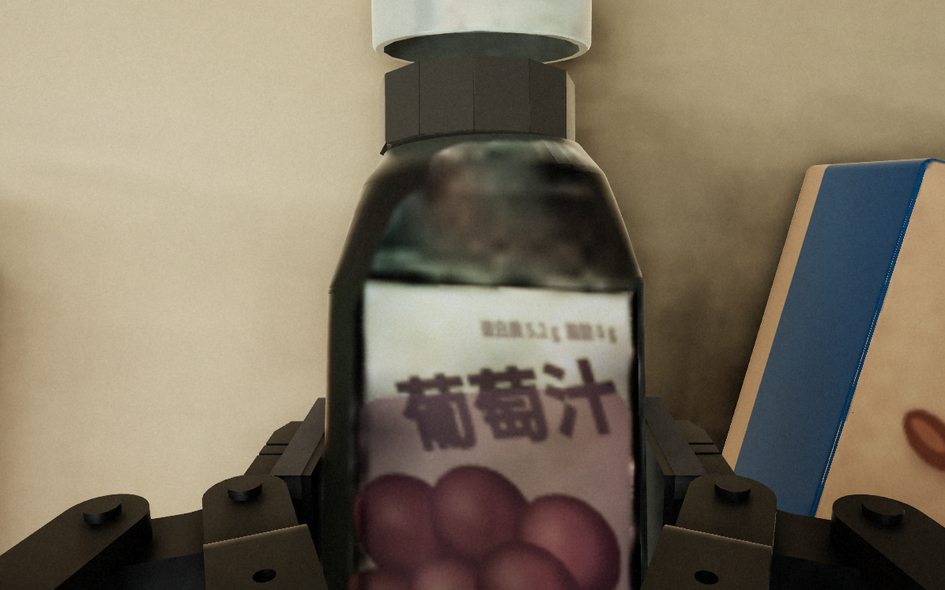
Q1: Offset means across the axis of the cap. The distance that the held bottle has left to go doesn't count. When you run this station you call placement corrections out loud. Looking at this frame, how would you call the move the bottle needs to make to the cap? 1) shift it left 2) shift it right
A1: 2
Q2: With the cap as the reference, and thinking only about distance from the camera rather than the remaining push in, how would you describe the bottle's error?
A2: Closer to the camera than the target
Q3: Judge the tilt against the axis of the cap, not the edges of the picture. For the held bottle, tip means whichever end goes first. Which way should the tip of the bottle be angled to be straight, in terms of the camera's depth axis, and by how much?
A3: Toward the camera, 9°
